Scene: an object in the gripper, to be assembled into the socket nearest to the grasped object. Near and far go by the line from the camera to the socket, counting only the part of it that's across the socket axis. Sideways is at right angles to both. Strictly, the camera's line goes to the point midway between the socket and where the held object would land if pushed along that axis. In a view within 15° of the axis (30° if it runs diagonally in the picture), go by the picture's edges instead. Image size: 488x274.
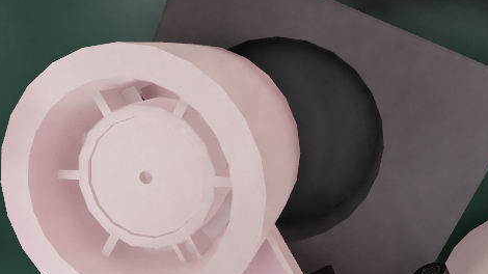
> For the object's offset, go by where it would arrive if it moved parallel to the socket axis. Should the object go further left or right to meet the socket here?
right
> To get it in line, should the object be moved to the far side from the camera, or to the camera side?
To the camera side, 9 mm.
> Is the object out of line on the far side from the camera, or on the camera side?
On the far side from the camera, 9 mm.
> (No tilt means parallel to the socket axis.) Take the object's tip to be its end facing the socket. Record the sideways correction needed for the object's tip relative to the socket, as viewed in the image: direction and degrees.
Left, 9°
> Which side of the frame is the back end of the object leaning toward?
Left
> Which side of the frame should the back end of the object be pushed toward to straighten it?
Right
